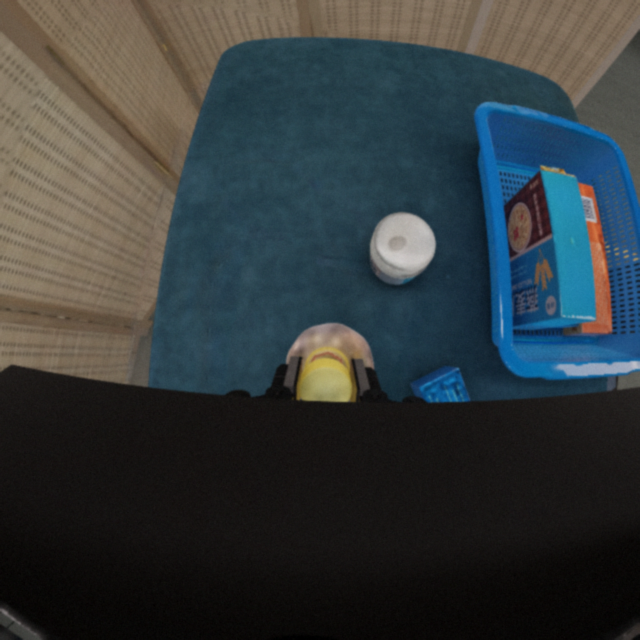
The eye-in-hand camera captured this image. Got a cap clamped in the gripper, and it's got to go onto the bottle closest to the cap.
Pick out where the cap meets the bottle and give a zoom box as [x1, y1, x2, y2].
[270, 310, 380, 420]
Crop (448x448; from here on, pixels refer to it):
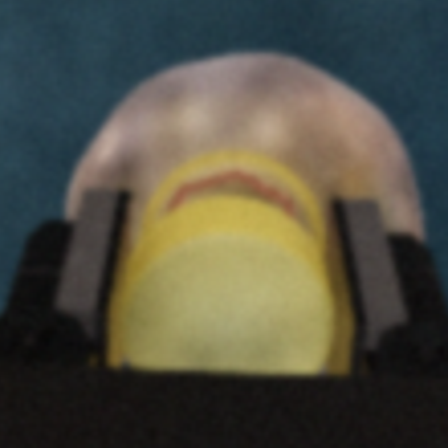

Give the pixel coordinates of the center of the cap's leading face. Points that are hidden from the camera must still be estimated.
(225, 286)

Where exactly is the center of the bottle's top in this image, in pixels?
(227, 248)

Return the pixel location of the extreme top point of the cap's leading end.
(226, 192)

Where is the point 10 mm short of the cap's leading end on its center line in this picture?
(227, 317)

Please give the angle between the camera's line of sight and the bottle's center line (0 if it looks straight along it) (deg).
5°

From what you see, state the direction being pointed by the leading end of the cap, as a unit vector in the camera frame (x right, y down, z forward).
[0.00, -0.26, 0.96]

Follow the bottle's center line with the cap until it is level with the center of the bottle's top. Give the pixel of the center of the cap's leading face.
(230, 280)

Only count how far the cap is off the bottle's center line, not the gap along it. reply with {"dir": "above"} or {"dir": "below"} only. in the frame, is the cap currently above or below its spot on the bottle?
{"dir": "below"}

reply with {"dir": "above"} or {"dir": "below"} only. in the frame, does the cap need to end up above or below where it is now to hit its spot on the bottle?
{"dir": "above"}

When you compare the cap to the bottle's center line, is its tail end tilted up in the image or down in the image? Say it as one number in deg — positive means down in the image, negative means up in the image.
21

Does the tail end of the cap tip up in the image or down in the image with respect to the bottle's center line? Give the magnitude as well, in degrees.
down, 21°

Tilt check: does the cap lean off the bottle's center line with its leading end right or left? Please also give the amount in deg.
left, 5°
